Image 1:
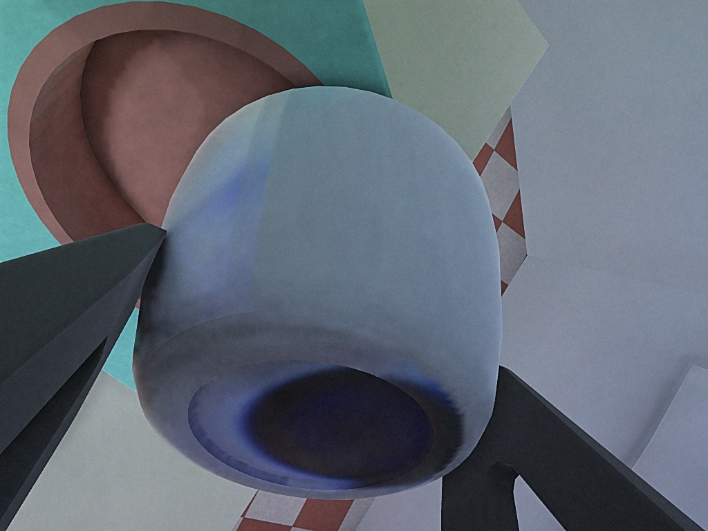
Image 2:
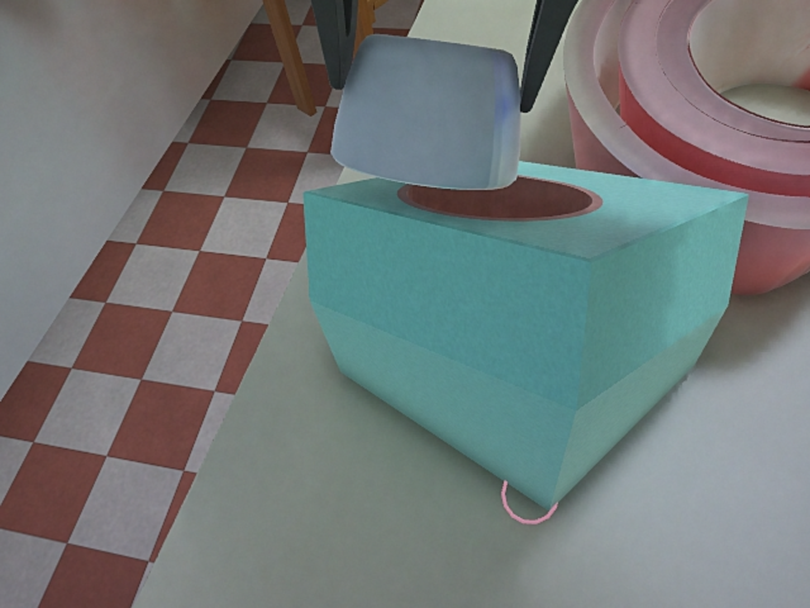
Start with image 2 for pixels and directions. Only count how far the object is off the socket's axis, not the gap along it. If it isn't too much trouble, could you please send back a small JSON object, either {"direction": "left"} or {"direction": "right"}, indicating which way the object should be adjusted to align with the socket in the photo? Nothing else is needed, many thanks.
{"direction": "right"}
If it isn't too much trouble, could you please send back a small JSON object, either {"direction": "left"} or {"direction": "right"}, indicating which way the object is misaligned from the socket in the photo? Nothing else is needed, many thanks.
{"direction": "left"}
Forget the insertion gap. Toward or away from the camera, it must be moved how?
Away from the camera
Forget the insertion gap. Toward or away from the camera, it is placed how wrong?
Too much toward the camera
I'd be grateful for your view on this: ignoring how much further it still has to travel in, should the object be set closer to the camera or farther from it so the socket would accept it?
farther
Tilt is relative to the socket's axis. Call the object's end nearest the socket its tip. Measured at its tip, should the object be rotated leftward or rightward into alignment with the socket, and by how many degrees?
Rightward, 7°
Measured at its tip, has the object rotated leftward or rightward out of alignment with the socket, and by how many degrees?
Leftward, 7°
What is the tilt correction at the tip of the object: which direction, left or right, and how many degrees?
Right, 7°
